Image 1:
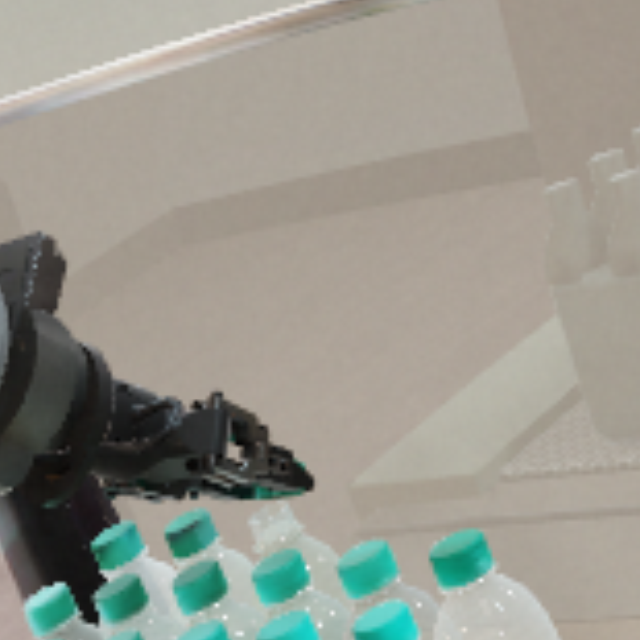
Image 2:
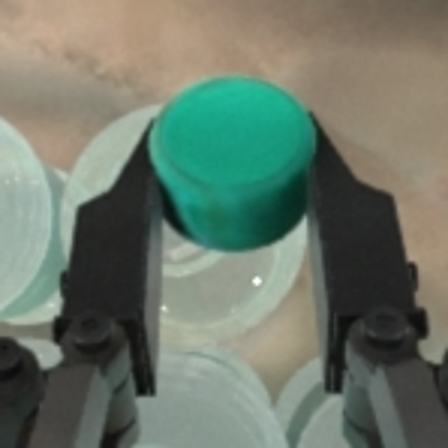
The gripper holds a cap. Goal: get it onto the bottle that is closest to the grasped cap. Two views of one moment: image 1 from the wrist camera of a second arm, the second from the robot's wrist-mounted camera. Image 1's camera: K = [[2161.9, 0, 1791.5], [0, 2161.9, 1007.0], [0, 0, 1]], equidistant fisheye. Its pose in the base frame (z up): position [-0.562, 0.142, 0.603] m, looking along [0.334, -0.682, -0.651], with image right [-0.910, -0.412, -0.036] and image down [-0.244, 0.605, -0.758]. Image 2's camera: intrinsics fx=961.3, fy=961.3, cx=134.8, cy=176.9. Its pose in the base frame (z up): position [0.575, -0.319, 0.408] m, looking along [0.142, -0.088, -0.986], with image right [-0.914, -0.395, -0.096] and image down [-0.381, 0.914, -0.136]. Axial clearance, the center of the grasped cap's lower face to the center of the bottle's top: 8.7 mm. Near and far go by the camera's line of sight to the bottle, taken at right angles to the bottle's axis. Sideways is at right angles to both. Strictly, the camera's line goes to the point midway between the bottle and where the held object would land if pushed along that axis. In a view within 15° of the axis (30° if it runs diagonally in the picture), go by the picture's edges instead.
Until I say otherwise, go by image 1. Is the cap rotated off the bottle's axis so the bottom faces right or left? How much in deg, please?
20 deg left
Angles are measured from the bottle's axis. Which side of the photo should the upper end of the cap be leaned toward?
The left.
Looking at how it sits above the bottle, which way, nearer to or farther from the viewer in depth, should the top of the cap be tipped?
Toward the viewer
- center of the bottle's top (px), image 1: [268, 512]
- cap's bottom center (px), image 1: [280, 495]
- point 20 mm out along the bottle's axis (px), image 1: [256, 481]
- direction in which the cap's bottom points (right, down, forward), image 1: [0.05, 0.98, 0.18]
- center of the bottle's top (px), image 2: [167, 196]
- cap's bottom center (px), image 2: [233, 189]
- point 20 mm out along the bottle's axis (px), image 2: [161, 183]
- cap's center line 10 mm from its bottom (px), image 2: [232, 156]
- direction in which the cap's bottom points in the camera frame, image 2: [0.11, 0.62, 0.78]
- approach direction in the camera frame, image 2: [0.10, 0.14, 0.99]
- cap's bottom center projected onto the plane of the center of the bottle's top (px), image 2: [233, 194]
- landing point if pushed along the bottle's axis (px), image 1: [285, 509]
